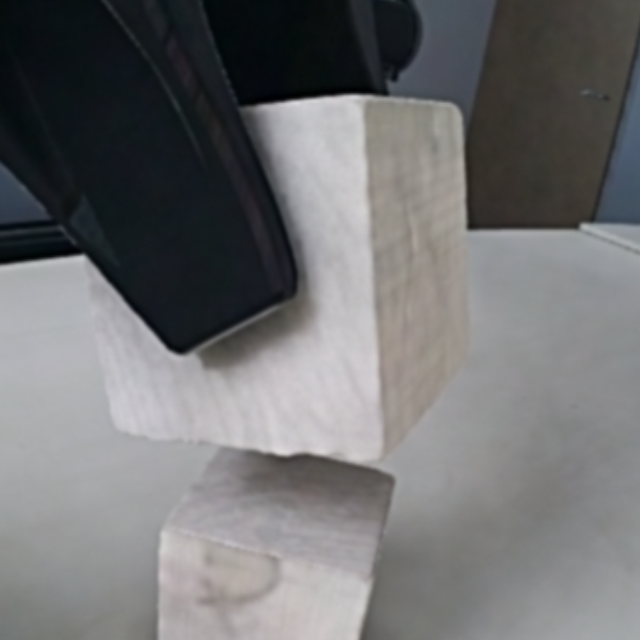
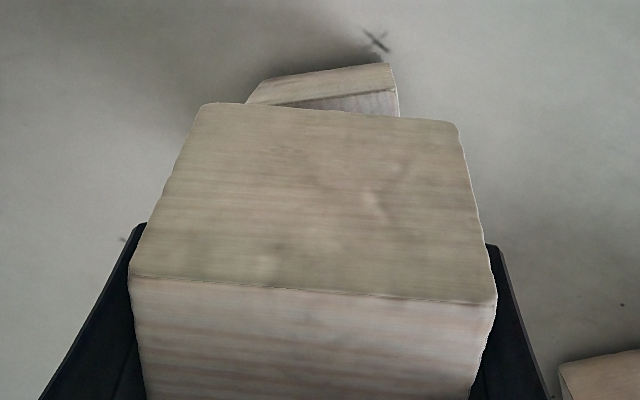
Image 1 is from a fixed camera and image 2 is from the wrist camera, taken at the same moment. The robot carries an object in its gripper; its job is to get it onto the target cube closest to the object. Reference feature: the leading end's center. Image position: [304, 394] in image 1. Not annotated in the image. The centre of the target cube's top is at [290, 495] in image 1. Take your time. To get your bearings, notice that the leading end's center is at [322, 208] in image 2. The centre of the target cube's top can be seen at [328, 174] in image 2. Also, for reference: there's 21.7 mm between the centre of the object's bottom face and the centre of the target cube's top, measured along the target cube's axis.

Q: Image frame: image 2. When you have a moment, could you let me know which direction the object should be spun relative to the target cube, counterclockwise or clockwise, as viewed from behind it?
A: Counterclockwise
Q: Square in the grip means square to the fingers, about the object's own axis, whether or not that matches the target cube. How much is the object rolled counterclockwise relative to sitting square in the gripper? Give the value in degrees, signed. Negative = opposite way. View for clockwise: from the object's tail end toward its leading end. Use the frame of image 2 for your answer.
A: -1
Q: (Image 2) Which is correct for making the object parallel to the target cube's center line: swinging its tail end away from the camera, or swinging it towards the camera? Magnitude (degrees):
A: 15 degrees towards
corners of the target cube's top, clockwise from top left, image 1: [225, 429], [398, 470], [374, 580], [159, 525]
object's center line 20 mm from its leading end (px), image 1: [294, 284]
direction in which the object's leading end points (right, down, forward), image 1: [0.06, 0.92, 0.39]
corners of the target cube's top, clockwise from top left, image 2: [237, 109], [396, 86], [413, 235], [266, 253]
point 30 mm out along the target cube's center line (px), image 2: [321, 222]
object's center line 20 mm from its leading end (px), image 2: [316, 272]
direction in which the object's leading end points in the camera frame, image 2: [0.06, -0.59, 0.80]
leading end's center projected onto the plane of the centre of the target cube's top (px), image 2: [327, 175]
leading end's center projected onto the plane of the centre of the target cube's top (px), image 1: [288, 495]
